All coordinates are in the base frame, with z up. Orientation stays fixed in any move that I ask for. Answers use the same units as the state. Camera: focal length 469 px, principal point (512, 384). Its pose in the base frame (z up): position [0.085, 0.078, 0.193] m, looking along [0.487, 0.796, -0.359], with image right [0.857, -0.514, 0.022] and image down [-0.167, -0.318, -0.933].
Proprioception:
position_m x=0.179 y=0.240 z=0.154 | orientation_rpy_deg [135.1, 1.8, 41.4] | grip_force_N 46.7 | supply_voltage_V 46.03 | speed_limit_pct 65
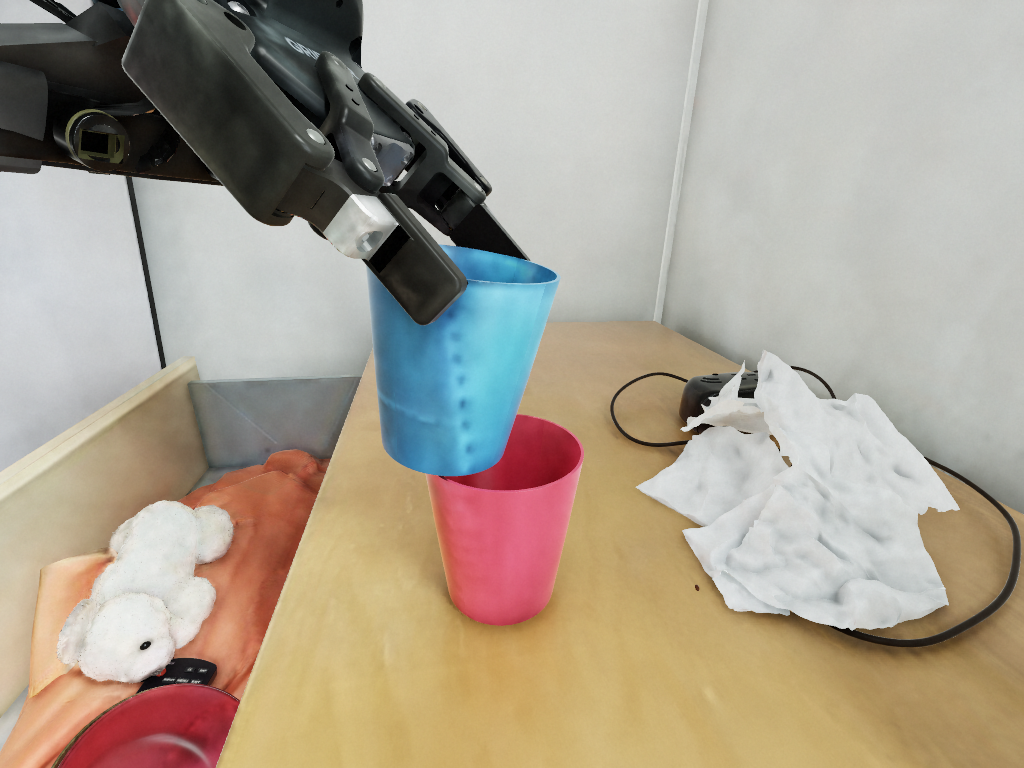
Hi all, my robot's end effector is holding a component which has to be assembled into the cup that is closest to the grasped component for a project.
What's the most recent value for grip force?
46.7 N
